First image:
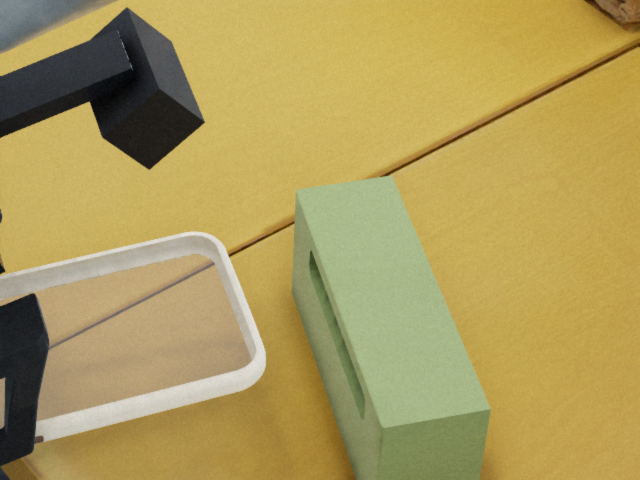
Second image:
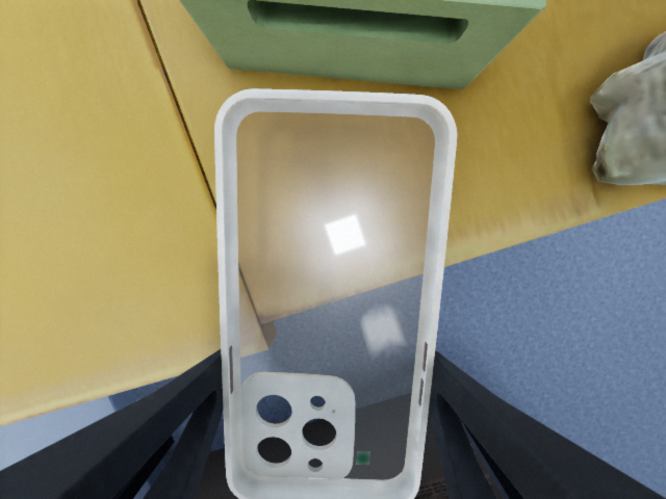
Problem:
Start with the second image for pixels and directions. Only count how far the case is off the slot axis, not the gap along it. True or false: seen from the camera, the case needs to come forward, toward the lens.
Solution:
False

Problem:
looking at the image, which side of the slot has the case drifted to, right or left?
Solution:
left

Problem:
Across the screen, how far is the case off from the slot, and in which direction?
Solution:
5 mm to the left

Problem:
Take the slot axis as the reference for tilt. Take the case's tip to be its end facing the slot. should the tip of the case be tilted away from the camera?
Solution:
yes

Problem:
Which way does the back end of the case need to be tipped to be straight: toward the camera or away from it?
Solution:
The back end needs to be tipped toward the camera.

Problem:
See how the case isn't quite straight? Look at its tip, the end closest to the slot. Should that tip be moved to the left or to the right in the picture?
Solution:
Right

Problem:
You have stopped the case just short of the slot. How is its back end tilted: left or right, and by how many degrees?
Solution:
Right, 3°
